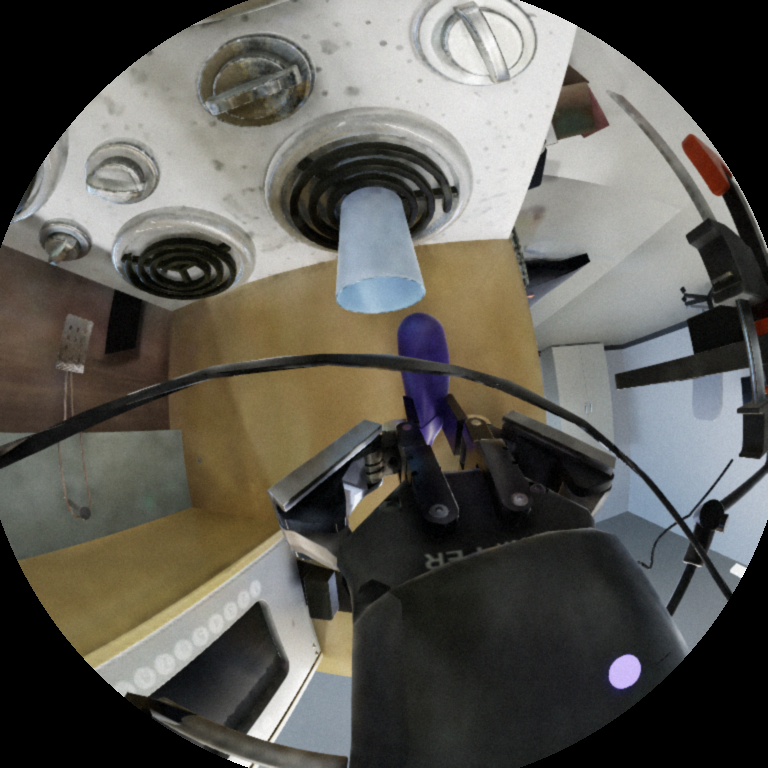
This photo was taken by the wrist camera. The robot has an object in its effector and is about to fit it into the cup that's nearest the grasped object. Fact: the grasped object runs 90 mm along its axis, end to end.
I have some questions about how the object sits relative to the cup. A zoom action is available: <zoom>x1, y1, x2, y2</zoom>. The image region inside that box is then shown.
<zoom>260, 170, 540, 450</zoom>
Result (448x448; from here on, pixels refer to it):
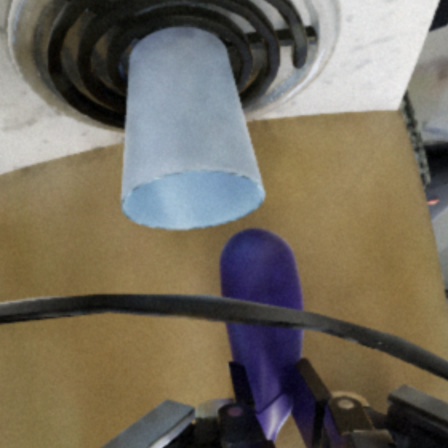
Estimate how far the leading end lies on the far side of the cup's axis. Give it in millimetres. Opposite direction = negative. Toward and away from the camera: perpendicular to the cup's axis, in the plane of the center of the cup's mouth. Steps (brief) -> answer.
Leading end at (252, 228), cup at (193, 203)
Gap along the axis ≈ 1.1 mm
Pushed straight in, it lands at (251, 226)
Its miss has a component of 28.6 px farther from the camera
Scale that way ≈ 1.0 px/mm
Offset = 28.6 / 1.0 = 28.6 mm
Answer: 28.6
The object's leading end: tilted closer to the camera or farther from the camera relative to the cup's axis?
Closer
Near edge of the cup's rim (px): (184, 173)
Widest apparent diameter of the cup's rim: 138 px
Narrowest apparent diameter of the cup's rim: 54 px
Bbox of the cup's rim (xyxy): [124, 172, 262, 228]
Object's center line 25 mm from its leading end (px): (259, 290)
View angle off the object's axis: 75°
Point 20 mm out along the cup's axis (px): (198, 260)
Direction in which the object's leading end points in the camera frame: [-0.10, -0.99, 0.02]
